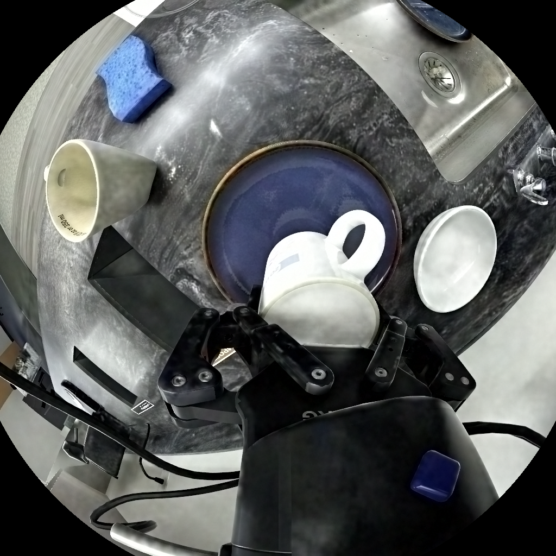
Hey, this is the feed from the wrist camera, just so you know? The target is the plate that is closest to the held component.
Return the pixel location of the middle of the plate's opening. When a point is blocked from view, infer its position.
(305, 250)
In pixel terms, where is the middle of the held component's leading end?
(306, 270)
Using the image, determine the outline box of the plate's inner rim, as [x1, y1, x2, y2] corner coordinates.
[205, 143, 399, 329]
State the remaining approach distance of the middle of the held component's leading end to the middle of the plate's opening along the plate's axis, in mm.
Unclear from this far: roughly 6 to 29 mm. A closer look would help.
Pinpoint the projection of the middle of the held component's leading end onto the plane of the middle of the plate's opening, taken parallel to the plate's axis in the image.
(305, 264)
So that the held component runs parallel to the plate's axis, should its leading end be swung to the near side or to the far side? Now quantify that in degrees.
near side, 0.2°
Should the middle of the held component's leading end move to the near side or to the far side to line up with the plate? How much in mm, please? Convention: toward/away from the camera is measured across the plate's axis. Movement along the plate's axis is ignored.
near side, 16.2 mm
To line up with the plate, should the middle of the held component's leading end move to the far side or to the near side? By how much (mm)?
near side, 16.2 mm
